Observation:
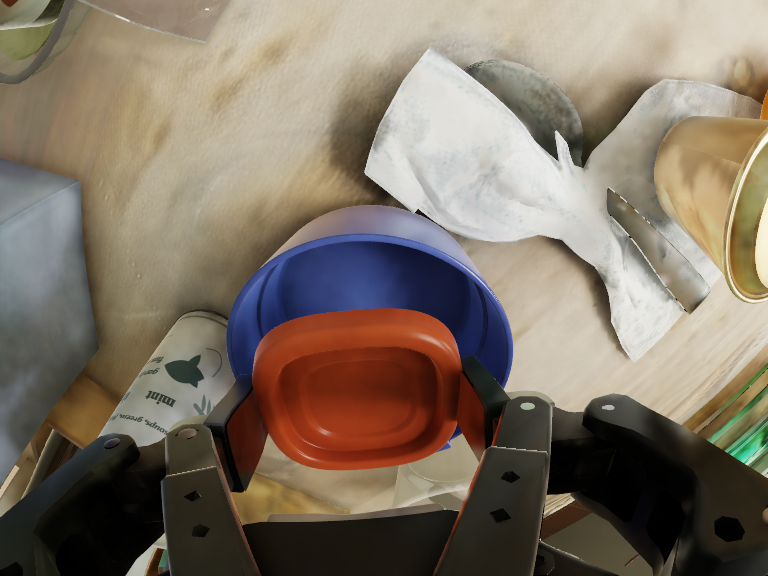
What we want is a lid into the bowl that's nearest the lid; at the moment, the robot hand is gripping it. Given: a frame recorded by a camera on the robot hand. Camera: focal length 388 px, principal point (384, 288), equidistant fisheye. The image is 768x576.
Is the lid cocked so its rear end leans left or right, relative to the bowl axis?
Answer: Right
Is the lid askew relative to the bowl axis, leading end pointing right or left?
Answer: Left
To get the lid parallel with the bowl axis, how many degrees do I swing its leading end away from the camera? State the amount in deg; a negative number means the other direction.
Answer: -1
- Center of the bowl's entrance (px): (367, 373)
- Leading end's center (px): (359, 394)
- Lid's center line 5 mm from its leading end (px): (360, 404)
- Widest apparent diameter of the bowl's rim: 277 px
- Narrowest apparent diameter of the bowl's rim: 210 px
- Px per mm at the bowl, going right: 2.8
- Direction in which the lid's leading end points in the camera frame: [-0.08, -0.49, 0.87]
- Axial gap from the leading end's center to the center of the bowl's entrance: 11.3 mm
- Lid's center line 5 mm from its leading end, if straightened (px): (358, 404)
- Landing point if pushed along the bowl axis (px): (361, 371)
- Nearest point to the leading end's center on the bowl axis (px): (365, 395)
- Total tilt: 6°
